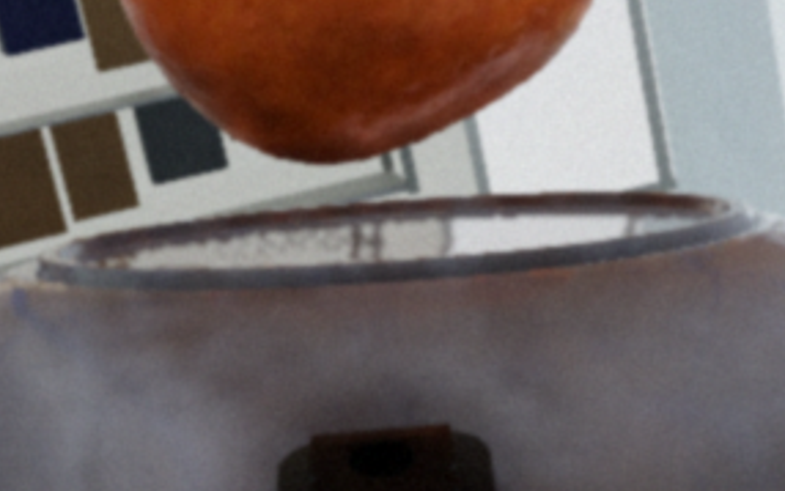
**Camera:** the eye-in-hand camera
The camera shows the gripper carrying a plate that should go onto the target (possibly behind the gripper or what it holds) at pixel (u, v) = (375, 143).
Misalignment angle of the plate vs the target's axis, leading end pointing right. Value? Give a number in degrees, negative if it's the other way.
8

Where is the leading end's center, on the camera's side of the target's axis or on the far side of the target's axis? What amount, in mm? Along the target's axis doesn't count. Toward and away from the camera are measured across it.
Hard to tell from this view: somewhere between 12.0 mm to the camera's side and 1.0 mm to the far side. I'd look again from closer, or from another side.

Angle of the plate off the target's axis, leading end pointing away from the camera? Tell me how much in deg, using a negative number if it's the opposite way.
5

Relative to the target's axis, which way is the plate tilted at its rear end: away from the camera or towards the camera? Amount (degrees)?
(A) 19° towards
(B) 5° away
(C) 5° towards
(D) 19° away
C
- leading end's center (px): (394, 224)
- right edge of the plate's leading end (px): (746, 199)
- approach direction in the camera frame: [-0.21, -0.94, -0.26]
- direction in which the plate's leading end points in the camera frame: [-0.07, -0.98, -0.17]
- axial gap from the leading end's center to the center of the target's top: 11.6 mm
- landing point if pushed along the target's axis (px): (378, 147)
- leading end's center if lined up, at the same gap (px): (392, 219)
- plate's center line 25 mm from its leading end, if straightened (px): (430, 385)
